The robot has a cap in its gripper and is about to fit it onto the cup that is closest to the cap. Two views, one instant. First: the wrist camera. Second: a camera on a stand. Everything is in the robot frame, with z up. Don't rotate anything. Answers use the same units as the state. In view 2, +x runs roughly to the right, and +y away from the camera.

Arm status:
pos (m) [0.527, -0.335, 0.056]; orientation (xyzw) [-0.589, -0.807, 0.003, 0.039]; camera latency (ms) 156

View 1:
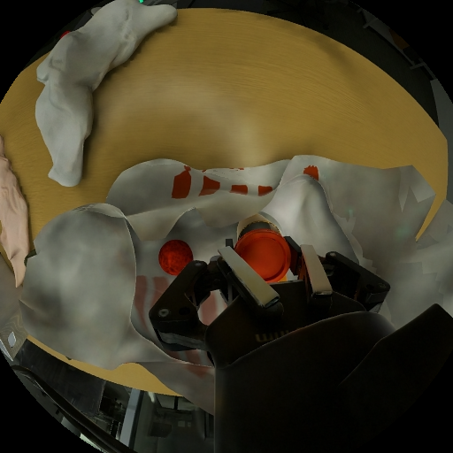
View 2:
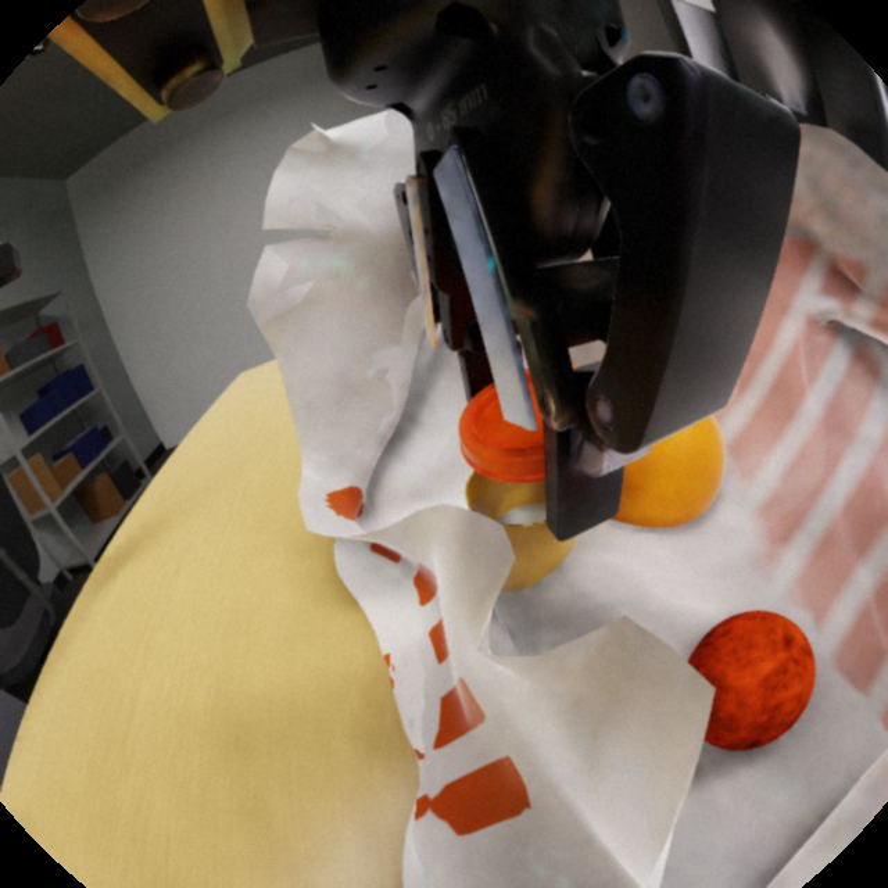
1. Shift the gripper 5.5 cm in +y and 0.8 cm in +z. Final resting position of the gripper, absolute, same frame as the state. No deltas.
[0.527, -0.280, 0.064]
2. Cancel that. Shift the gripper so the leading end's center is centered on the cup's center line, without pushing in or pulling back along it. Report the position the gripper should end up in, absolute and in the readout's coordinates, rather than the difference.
[0.520, -0.333, 0.056]
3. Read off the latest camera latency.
156 ms
